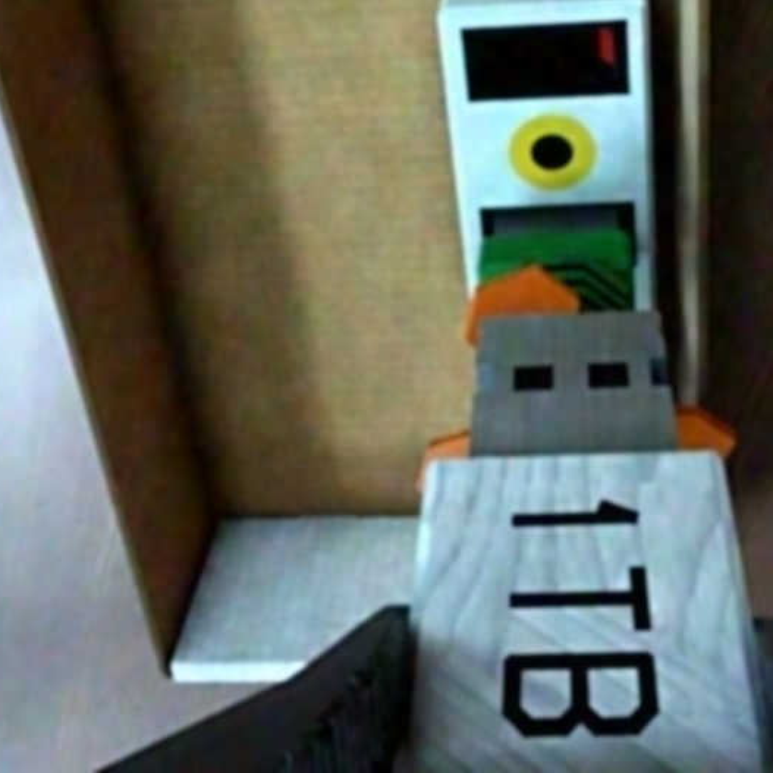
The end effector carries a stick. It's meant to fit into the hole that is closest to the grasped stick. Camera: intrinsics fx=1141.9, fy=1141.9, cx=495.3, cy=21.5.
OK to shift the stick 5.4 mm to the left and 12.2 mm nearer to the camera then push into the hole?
Yes. It's already straight, so go ahead.
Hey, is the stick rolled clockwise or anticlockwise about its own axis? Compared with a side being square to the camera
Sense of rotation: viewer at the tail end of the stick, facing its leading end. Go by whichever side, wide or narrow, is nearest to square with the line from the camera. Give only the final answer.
anticlockwise
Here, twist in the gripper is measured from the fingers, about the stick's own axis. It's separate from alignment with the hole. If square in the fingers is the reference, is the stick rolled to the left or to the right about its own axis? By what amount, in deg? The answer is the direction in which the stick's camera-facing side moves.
left, 1 deg
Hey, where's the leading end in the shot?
(570, 335)
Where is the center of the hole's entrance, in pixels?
(545, 61)
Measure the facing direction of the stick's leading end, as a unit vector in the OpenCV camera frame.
[0.04, -0.43, 0.90]
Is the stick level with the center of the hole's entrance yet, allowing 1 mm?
no
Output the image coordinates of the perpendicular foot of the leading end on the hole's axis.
(541, 282)
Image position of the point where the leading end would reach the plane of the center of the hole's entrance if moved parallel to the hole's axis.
(566, 103)
